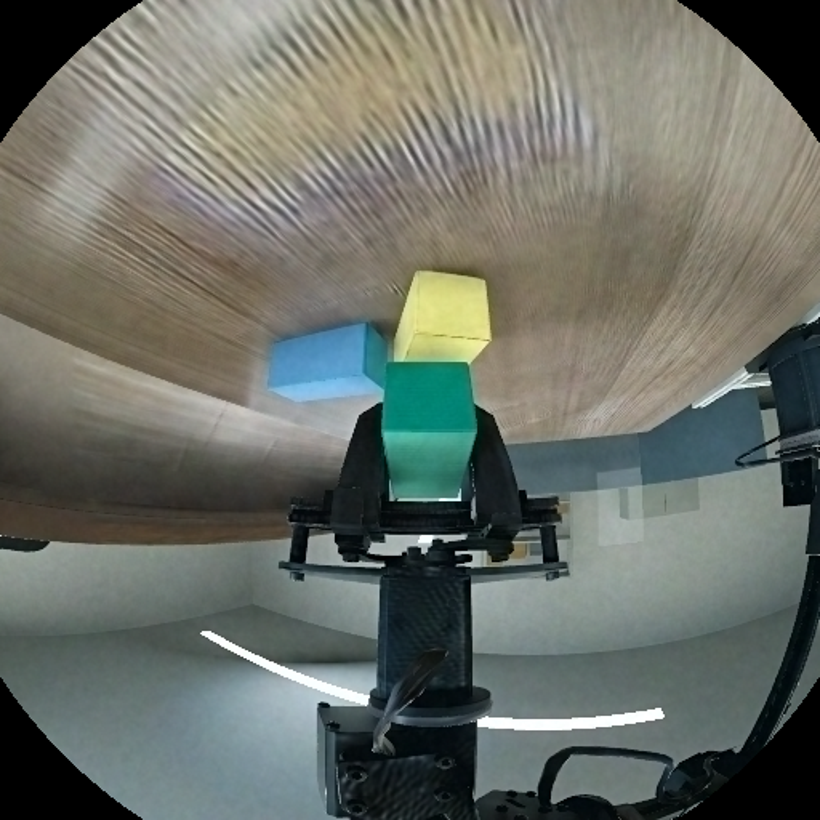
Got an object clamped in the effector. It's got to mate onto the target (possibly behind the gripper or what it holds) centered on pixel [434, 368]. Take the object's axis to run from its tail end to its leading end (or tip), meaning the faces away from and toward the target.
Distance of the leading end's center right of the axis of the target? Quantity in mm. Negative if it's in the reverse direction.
-4
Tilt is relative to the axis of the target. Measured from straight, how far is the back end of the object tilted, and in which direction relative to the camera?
20°, toward the camera
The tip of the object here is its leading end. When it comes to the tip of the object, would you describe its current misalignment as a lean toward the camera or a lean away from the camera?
Away
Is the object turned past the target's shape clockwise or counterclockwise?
counterclockwise
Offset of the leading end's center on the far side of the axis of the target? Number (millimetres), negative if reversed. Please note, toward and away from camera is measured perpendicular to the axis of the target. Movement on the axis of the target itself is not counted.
2
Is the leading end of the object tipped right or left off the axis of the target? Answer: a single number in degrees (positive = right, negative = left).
0
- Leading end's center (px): (426, 409)
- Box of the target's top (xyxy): [392, 332, 493, 391]
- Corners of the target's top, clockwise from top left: (414, 332), (493, 340), (447, 391), (392, 388)
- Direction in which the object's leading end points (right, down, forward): [0.02, -0.82, 0.57]
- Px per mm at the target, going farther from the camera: 0.9
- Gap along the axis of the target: 18 mm
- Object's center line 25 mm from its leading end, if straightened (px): (426, 469)
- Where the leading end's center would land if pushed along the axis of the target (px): (425, 369)
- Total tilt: 20°
